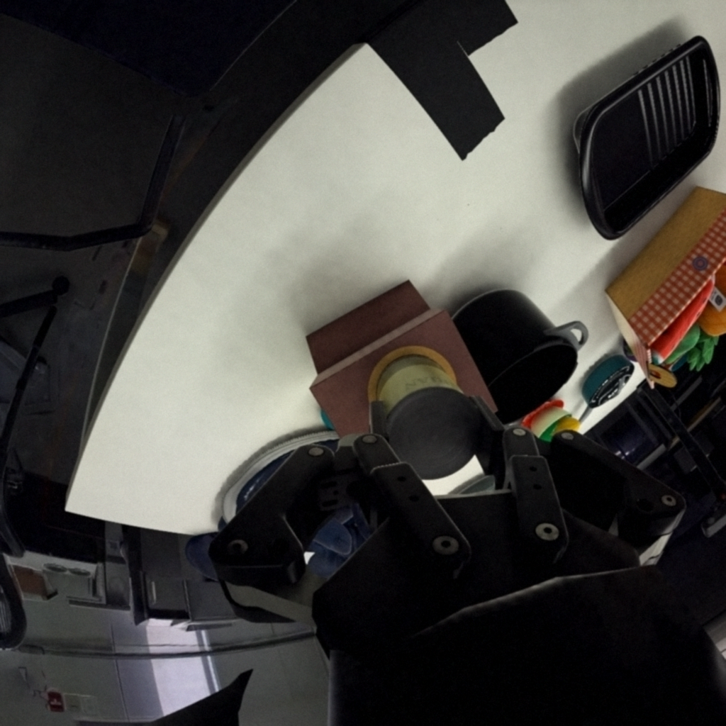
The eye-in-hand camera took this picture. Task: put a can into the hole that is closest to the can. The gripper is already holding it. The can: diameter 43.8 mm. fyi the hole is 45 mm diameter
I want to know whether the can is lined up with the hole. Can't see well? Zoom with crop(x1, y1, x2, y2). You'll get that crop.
crop(360, 330, 490, 460)
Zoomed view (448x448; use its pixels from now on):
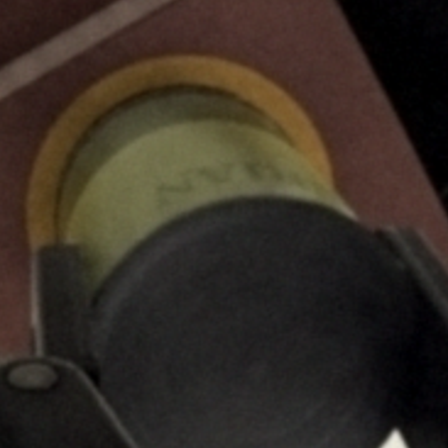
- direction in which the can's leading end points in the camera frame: [-0.01, -0.23, 0.97]
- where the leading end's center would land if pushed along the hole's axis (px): (176, 203)

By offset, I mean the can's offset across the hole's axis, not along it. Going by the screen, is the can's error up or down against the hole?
The error is up on the screen.

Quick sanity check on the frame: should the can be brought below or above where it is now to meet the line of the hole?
Below
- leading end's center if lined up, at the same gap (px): (191, 222)
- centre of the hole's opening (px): (183, 210)

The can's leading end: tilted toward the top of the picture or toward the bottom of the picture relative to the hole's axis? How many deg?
up, 5.3°

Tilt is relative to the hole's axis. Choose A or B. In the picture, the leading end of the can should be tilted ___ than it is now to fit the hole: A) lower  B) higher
A
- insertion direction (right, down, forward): [-0.01, -0.14, 0.99]
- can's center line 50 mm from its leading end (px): (238, 332)
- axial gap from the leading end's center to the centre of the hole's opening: 9 mm
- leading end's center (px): (184, 214)
